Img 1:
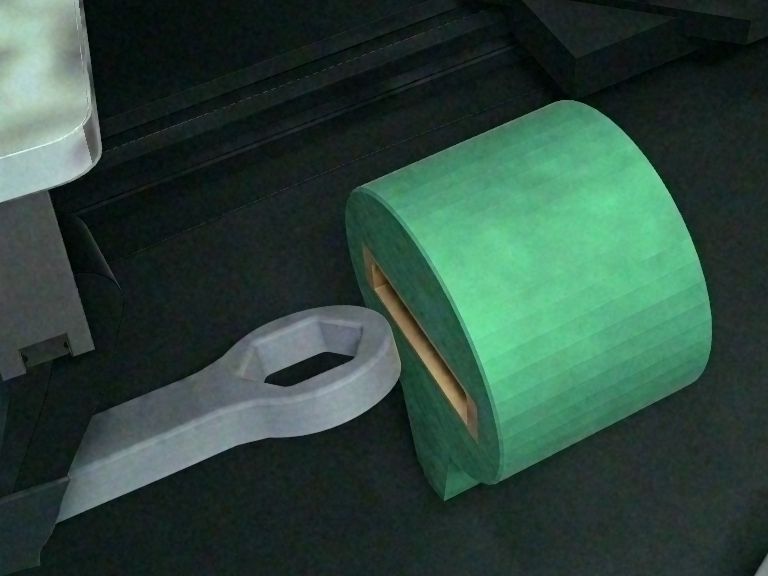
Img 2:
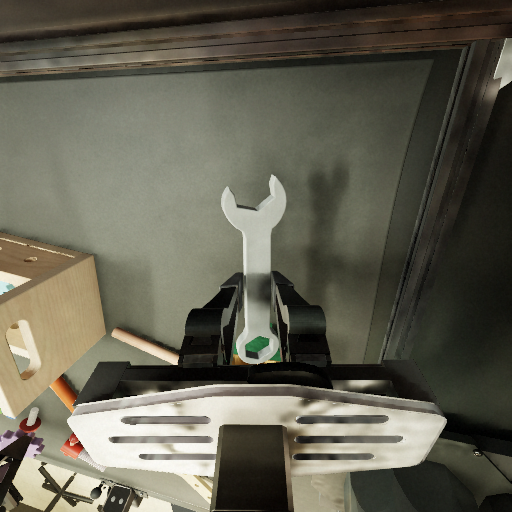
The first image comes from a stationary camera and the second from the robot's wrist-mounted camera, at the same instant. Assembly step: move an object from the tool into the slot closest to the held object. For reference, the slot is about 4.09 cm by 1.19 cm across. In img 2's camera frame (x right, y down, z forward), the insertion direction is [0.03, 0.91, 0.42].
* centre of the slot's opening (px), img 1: (417, 338)
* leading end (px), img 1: (388, 332)
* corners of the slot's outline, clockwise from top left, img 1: (370, 255), (466, 394), (467, 426), (374, 289)
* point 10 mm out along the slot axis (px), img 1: (375, 358)
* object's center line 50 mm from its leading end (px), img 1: (165, 428)
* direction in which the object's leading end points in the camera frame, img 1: [0.89, -0.38, 0.25]
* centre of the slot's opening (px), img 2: (253, 363)
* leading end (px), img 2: (258, 360)
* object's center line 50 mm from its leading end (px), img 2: (257, 316)
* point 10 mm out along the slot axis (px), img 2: (253, 354)
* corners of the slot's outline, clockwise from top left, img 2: (234, 354), (276, 361), (274, 371), (230, 364)
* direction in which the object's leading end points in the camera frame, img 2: [0.01, 0.90, 0.44]
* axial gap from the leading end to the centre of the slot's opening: 4 mm
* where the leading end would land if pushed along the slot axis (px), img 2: (258, 363)
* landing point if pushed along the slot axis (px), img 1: (406, 323)
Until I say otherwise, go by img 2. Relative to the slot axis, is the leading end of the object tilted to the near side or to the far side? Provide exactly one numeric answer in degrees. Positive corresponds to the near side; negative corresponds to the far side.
-2
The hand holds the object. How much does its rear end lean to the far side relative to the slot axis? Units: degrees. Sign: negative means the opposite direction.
-2
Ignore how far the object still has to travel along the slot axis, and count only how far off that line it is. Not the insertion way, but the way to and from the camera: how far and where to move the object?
1 mm farther from the camera
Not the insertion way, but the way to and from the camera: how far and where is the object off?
1 mm too close to the camera
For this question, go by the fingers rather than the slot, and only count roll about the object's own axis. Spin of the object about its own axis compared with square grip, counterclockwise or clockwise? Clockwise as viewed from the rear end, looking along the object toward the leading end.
counterclockwise
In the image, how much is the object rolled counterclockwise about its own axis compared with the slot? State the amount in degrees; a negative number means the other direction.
28
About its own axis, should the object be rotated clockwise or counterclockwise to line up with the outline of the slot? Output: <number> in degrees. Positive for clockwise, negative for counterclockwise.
28
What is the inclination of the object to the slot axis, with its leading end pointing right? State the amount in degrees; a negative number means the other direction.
-1
